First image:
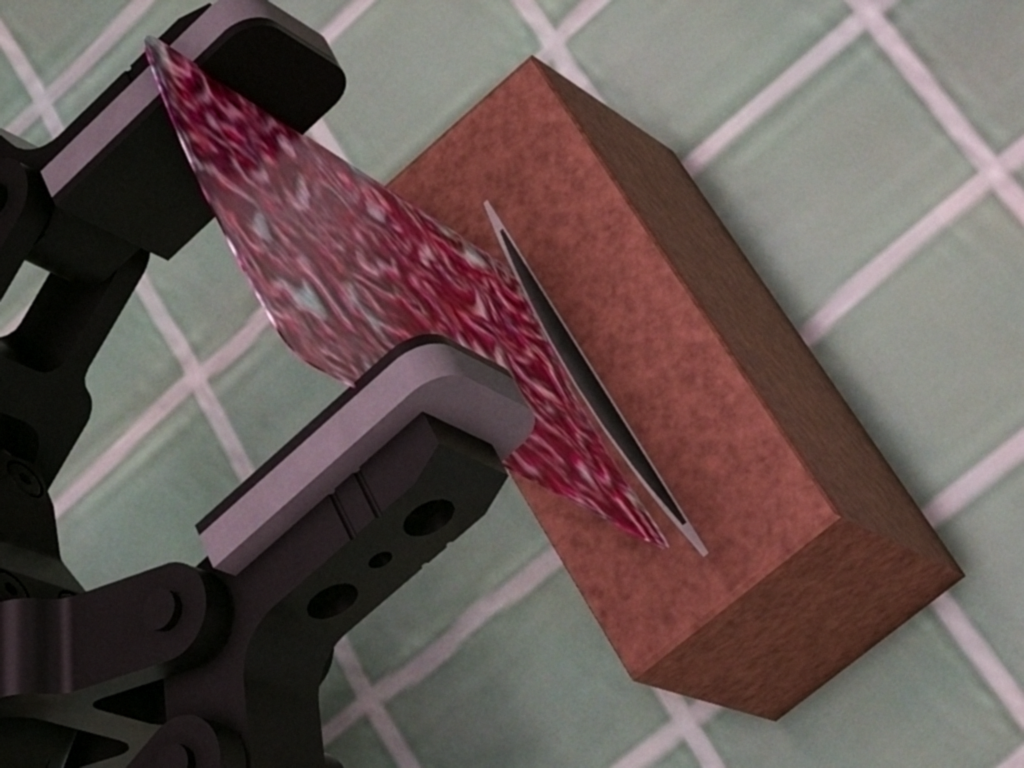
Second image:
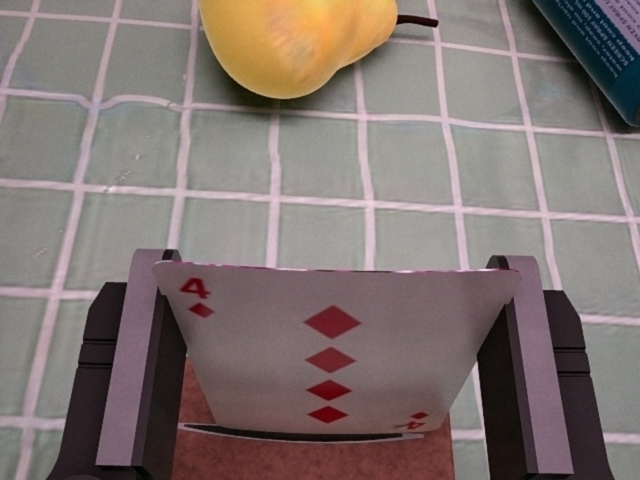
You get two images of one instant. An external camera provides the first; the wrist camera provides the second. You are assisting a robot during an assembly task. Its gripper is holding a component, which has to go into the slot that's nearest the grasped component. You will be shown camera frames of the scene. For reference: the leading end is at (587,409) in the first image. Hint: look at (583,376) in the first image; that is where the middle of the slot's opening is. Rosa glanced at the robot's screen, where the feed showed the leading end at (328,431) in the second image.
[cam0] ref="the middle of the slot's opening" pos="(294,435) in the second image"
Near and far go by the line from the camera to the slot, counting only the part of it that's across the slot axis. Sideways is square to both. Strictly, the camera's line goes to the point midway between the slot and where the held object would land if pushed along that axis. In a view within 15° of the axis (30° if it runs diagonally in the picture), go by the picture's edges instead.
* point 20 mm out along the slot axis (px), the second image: (301,413)
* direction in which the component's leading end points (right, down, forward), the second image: [0.00, 0.52, 0.85]
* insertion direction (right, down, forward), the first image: [0.50, 0.23, 0.83]
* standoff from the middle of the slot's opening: 6 mm
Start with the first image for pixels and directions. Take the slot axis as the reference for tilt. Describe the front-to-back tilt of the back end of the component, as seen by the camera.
Leaning away from the camera
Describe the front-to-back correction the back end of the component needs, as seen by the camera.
Leaning toward the camera
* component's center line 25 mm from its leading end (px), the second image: (329,399)
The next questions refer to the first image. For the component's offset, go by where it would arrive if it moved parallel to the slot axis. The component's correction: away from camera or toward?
Away from the camera.
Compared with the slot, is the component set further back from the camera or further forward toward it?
Further forward
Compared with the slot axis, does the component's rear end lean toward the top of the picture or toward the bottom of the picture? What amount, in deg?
3 degrees up
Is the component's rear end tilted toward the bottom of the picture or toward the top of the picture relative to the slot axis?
up
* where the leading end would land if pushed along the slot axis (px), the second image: (325,437)
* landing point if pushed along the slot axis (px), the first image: (608,419)
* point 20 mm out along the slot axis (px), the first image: (515,343)
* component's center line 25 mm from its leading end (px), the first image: (492,353)
